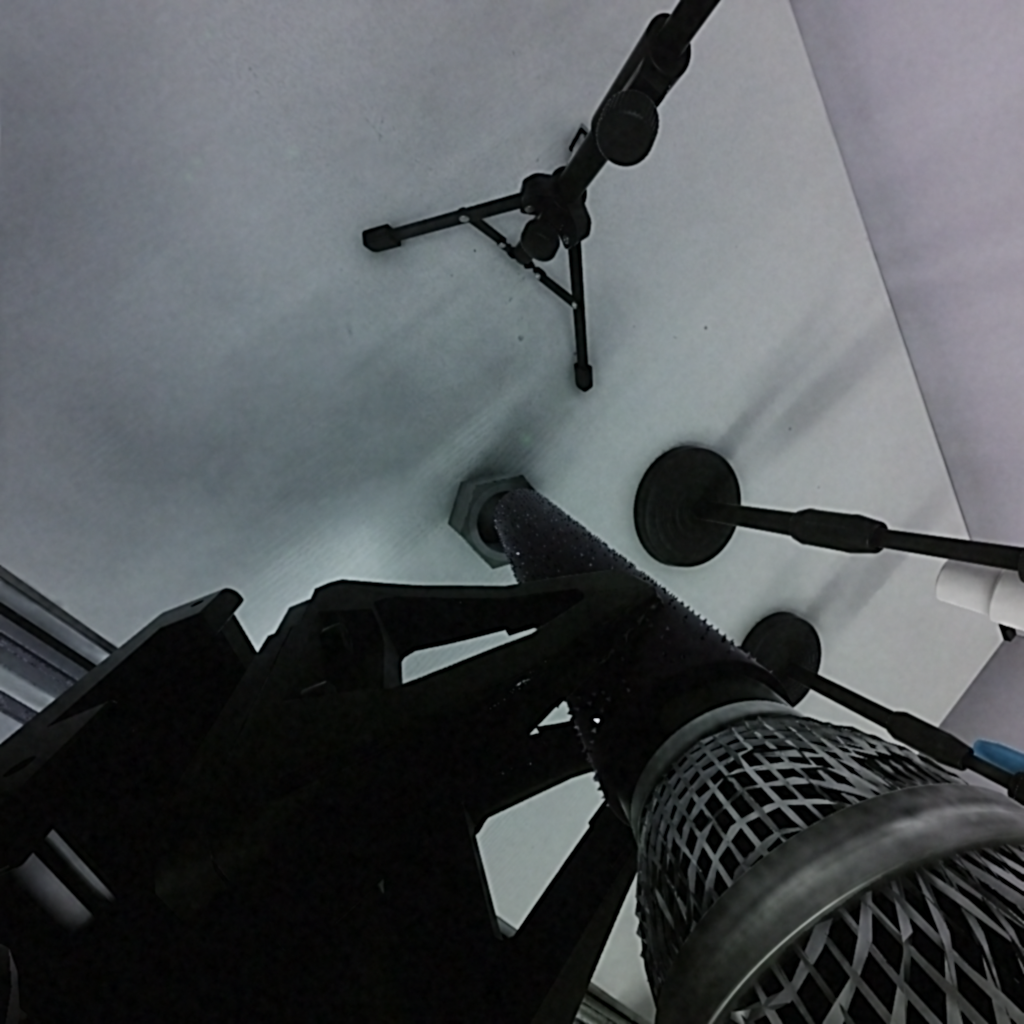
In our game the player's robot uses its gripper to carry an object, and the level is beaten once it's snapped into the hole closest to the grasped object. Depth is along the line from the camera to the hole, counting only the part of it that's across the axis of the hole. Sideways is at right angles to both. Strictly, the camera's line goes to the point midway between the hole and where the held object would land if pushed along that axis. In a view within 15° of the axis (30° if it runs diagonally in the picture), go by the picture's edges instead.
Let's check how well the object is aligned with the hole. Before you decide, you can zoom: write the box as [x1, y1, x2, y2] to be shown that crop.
[380, 390, 650, 660]
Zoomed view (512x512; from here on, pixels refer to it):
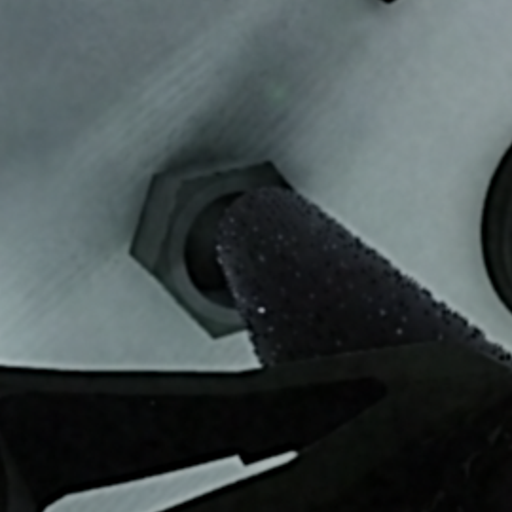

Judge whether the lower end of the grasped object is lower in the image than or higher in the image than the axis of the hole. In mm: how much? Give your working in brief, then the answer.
Leading end at (268, 238), hole at (242, 250)
Gap along the axis ≈ 15.8 mm
Pushed straight in, it lands at (253, 231)
Its miss has a component of 21.8 px up in the image
Scale that way ≈ 2.85 px/mm
Offset = 21.8 / 2.85 = 7.6 mm
Answer: 7.6 mm higher

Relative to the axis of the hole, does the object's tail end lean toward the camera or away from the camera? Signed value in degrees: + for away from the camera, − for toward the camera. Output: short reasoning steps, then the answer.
Leading end at (268, 238)
50 mm back along its center line: (303, 284)
If it were straight, that would be at (333, 263)
The difference has a component of 16.7 px toward the camera
At about 3.37 px/mm, that's 16.7 / 3.37 = 5.0 mm
Its tail end leans asin(5.0 / 50) = 6° that way, so its leading end points away from the camera
Answer: -6

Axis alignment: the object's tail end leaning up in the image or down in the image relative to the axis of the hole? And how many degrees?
10° down
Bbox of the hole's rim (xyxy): [184, 191, 297, 309]
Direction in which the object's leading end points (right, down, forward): [-0.16, -0.24, 0.96]
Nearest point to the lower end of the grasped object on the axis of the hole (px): (257, 258)
